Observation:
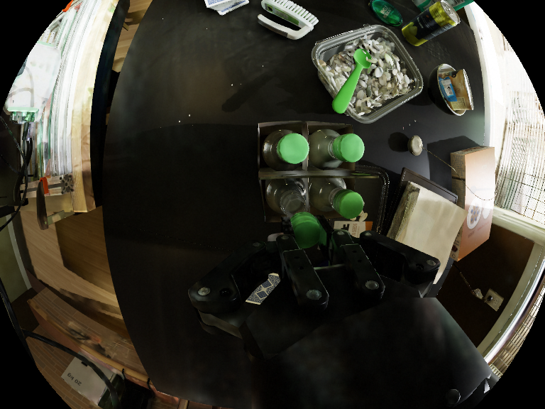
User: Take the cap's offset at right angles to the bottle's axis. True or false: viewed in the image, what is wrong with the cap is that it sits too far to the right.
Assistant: True
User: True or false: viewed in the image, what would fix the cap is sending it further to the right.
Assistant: False
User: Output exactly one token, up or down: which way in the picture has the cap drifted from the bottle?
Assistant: down
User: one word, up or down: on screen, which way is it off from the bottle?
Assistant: down
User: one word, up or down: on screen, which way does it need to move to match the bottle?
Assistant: up
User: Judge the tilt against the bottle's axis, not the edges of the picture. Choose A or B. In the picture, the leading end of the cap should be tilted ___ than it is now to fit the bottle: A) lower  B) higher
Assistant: A
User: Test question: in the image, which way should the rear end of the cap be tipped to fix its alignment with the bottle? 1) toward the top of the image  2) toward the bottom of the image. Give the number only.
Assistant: 1
